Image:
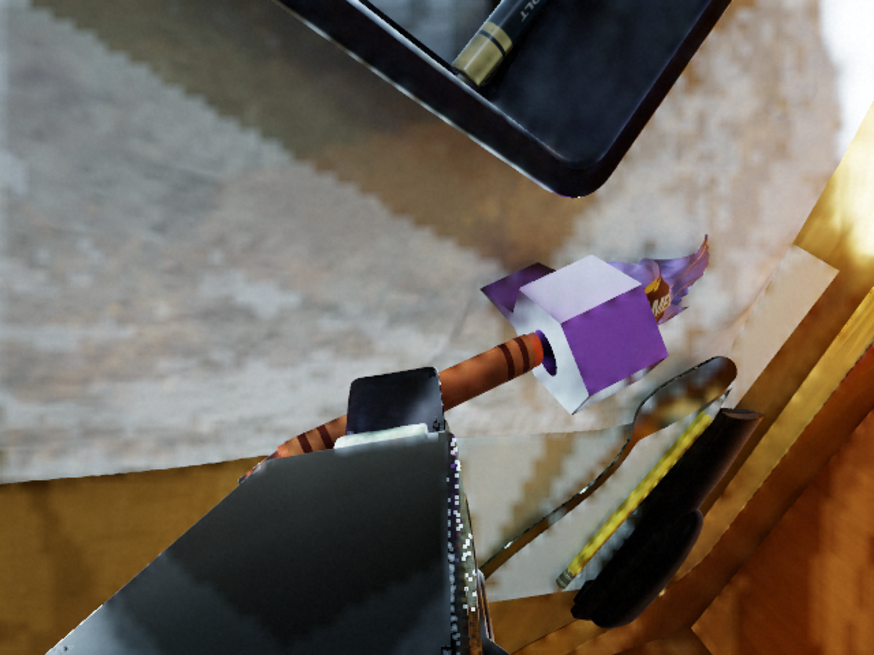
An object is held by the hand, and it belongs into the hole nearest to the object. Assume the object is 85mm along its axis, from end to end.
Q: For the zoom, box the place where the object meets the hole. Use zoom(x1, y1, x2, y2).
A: zoom(410, 240, 630, 460)
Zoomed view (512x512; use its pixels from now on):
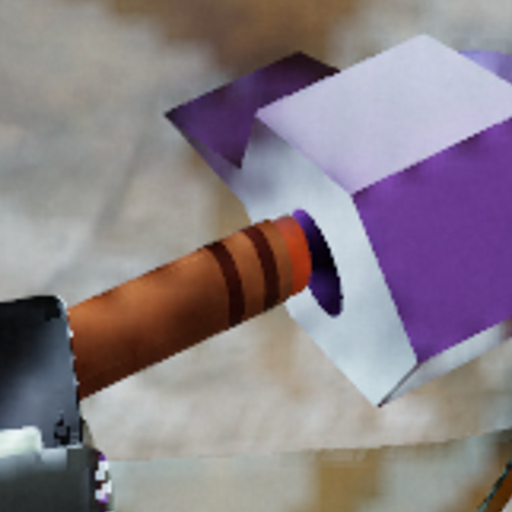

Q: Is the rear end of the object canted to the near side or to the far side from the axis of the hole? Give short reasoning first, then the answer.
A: Leading end at [295, 251]
20 mm back along its center line: [155, 317]
If it were straight, that would be at [152, 321]
The difference has a component of 3.9 px to the near side
At about 1.59 px/mm, that's 3.9 / 1.59 = 2.5 mm
Its rear end leans asin(2.5 / 20) = 7° that way, so its leading end points to the far side
=> near side

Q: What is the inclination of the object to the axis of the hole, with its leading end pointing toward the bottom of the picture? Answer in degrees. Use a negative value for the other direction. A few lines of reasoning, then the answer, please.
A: Leading end at [295, 251]
20 mm back along its center line: [155, 317]
If it were straight, that would be at [152, 321]
The difference has a component of 2.7 px toward the top of the picture
At about 8.49 px/mm, that's 2.7 / 8.49 = 0.3 mm
Its rear end leans asin(0.3 / 20) = 1° that way, so its leading end points toward the bottom of the picture
=> 1

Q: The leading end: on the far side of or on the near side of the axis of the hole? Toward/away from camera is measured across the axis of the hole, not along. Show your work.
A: Leading end at [295, 251], hole at [316, 263]
Gap along the axis ≈ 5.8 mm
Pushed straight in, it lands at [336, 231]
Its miss has a component of 32.7 px to the near side
Scale that way ≈ 2.76 px/mm
Offset = 32.7 / 2.76 = 11.8 mm
=> near side
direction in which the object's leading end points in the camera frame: [0.89, -0.37, 0.28]
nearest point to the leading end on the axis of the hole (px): [278, 282]
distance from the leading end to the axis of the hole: 12.1 mm
